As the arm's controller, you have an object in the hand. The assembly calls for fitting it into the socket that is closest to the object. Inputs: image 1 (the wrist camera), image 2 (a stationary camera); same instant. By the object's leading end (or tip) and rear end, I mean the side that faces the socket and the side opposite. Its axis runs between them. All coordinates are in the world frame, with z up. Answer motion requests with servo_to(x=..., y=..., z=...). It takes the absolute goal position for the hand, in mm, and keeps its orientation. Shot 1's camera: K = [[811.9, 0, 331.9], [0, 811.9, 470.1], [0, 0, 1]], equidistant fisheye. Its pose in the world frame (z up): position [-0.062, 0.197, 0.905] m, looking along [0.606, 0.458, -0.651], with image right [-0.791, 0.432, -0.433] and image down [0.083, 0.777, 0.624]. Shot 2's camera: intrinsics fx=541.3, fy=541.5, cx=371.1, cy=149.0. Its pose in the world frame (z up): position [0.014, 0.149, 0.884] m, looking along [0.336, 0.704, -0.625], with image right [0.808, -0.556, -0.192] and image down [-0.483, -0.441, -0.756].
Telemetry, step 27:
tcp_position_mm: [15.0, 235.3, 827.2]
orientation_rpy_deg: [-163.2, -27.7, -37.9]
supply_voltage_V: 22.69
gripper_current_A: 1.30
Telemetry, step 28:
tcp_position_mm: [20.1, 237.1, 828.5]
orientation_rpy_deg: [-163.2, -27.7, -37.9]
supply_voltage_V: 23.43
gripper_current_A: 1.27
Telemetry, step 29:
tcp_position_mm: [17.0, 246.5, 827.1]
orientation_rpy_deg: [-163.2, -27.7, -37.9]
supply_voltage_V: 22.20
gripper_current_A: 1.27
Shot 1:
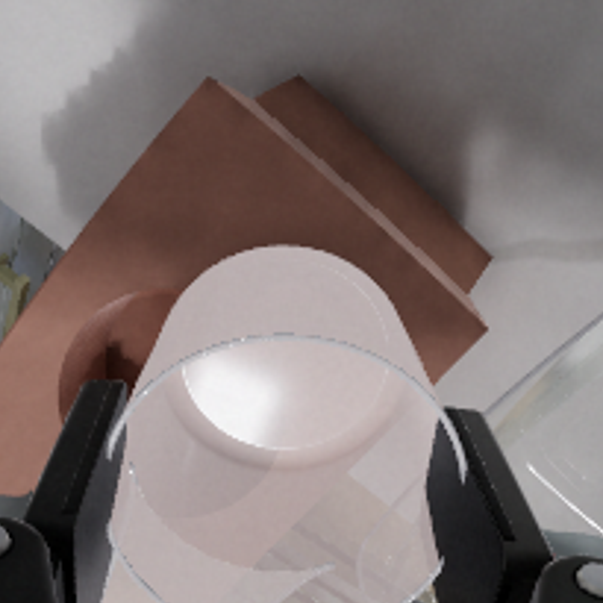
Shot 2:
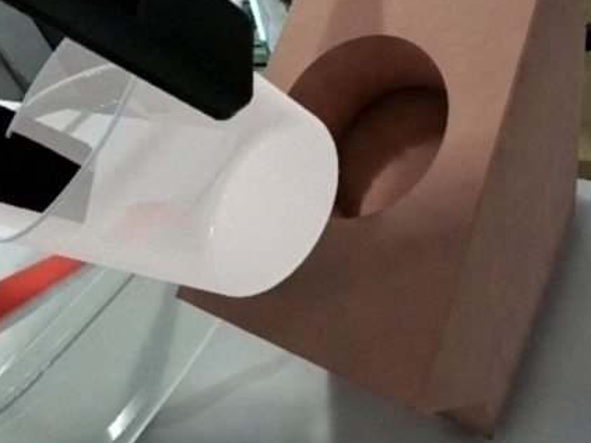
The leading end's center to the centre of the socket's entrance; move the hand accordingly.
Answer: servo_to(x=43.0, y=247.6, z=834.5)
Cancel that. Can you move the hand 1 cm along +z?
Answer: servo_to(x=17.0, y=246.5, z=837.1)
